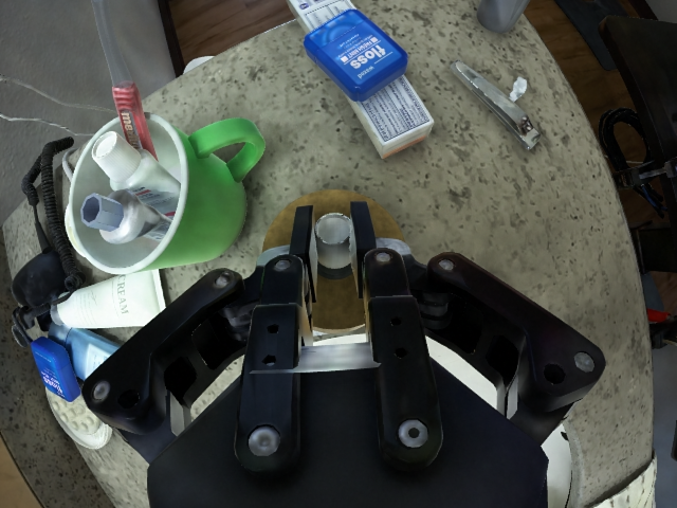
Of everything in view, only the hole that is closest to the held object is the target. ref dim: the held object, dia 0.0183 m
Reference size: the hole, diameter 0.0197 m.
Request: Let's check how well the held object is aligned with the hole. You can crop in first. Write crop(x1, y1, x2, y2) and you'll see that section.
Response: crop(260, 220, 370, 330)
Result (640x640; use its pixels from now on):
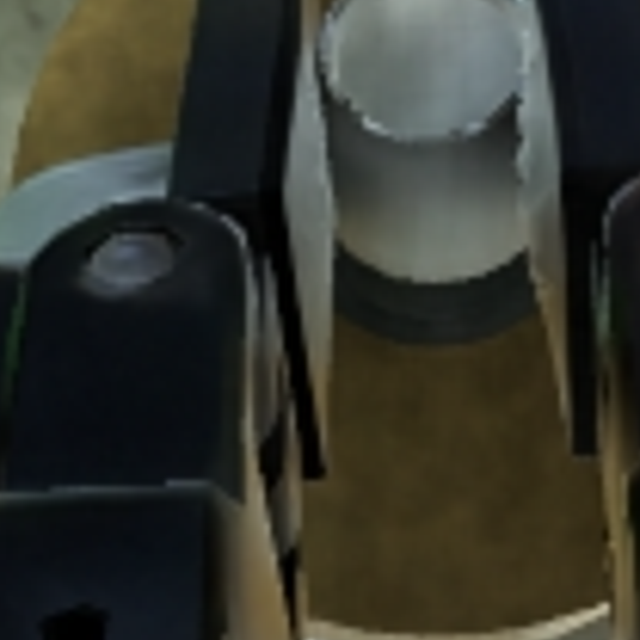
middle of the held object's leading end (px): [438, 177]
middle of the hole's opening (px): [435, 201]
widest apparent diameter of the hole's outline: 245 px
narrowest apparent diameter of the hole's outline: 232 px
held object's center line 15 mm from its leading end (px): [428, 78]
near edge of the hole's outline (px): [422, 320]
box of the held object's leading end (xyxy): [318, 72, 560, 286]
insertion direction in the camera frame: [-0.04, 0.29, 0.96]
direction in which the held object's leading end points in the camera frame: [0.04, 0.44, 0.89]
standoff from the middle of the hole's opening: 8.6 mm
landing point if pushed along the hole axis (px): [435, 209]

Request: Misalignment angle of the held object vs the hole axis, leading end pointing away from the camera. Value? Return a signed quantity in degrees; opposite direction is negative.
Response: -9

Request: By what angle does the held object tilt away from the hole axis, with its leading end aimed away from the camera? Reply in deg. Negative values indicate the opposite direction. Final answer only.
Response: -9

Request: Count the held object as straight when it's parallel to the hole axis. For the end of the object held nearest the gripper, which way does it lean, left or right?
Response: left

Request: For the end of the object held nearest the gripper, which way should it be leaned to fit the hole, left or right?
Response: right

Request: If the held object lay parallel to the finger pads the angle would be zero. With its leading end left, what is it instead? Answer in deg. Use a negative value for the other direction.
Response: 0
